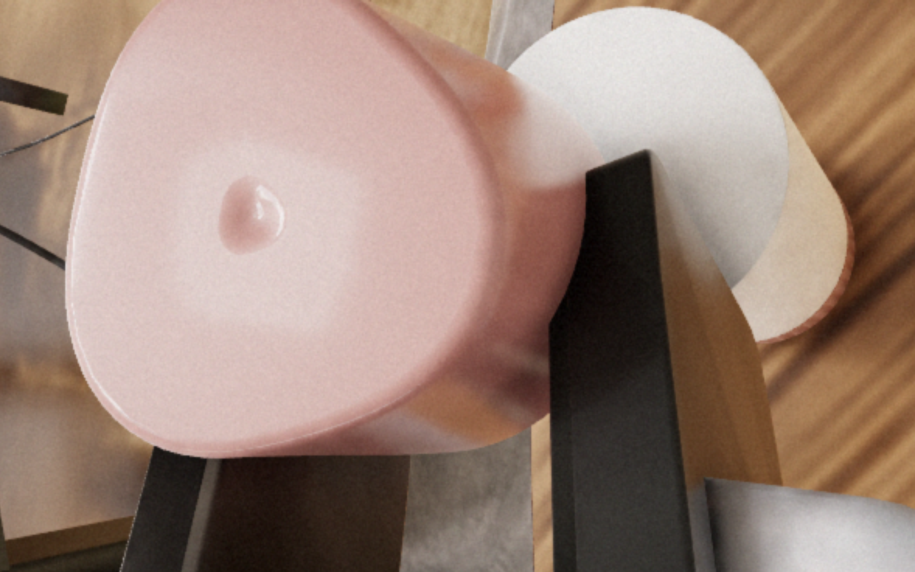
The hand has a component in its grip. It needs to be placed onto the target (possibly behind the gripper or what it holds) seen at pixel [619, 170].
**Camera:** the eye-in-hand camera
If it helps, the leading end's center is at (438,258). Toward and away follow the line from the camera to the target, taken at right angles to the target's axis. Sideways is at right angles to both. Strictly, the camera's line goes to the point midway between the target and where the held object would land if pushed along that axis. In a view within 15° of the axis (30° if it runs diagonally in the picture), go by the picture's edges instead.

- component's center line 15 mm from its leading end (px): (337,235)
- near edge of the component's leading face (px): (613,326)
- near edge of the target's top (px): (779,223)
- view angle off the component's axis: 24 degrees
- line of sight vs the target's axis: 17 degrees
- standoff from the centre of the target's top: 16 mm
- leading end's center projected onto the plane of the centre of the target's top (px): (512,272)

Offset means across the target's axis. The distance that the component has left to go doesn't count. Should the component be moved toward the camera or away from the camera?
toward the camera

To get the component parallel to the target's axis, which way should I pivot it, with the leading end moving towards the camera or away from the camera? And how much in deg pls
1 degree away

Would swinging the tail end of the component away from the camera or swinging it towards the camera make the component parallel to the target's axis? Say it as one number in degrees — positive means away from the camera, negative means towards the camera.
-1

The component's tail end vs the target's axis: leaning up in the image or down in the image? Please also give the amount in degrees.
1 degree up

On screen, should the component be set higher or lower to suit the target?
higher

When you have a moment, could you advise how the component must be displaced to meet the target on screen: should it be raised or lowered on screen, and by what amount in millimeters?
Raised, 11 mm
